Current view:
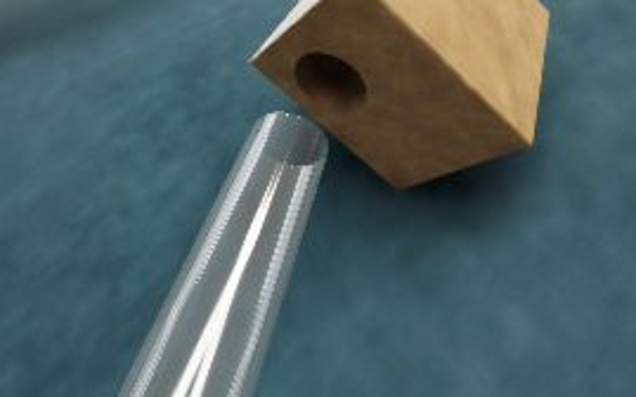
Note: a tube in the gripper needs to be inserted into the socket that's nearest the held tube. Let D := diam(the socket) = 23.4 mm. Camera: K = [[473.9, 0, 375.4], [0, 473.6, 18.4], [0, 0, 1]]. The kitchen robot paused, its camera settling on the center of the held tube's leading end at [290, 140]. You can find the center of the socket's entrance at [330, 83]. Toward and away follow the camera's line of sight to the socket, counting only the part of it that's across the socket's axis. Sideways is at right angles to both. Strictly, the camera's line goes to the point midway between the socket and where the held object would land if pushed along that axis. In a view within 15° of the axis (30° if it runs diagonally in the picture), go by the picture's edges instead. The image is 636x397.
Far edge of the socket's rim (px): [317, 103]
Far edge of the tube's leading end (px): [278, 161]
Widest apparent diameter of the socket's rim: 80 px
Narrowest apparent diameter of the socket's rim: 50 px
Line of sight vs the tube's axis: 52°
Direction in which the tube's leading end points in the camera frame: [0.16, -0.55, 0.82]
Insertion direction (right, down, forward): [0.35, -0.58, 0.74]
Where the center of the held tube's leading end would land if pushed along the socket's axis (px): [329, 77]
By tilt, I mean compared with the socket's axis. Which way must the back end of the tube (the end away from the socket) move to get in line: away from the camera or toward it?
Away from the camera
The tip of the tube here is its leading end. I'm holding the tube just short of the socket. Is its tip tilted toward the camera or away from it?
Away from the camera.
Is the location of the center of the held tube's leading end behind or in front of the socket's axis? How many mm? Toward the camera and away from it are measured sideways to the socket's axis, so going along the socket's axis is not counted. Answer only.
2.5 mm in front
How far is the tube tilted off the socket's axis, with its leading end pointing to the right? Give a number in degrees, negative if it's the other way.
-8
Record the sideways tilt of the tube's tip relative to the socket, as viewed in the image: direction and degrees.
Left, 8°
